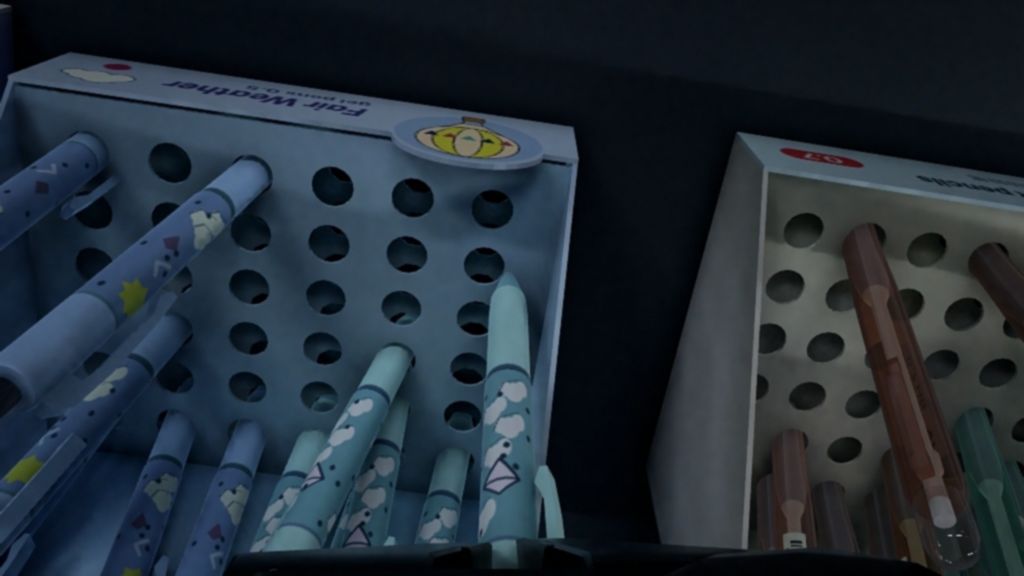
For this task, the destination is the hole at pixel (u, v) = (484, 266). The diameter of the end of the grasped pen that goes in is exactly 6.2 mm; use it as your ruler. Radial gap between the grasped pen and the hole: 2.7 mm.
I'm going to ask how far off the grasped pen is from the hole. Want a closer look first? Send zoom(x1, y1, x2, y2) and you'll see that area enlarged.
zoom(420, 200, 580, 360)
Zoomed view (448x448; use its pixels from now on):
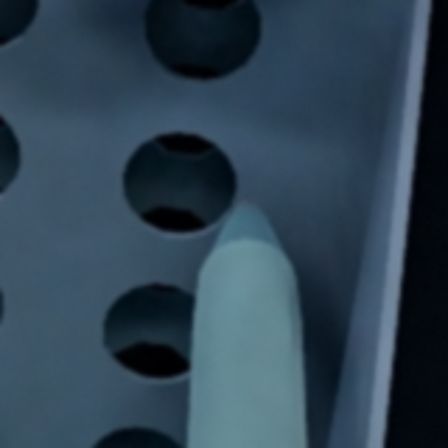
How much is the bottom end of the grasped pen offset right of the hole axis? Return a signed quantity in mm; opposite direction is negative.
7
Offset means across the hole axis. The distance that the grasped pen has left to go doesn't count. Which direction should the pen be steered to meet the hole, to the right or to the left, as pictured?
It should be steered to the left.
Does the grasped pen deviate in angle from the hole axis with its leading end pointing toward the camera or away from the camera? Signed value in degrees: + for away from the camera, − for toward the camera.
-6
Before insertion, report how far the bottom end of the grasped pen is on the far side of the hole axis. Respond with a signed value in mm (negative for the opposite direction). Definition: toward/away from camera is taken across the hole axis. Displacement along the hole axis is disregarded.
2
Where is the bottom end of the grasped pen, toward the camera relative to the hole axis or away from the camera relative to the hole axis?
Away
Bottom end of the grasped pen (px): (247, 209)
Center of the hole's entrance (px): (179, 185)
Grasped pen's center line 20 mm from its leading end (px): (247, 315)
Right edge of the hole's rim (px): (237, 188)
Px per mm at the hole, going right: 9.9
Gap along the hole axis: 2 mm
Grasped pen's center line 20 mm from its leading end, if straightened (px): (246, 296)
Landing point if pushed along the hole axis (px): (247, 202)
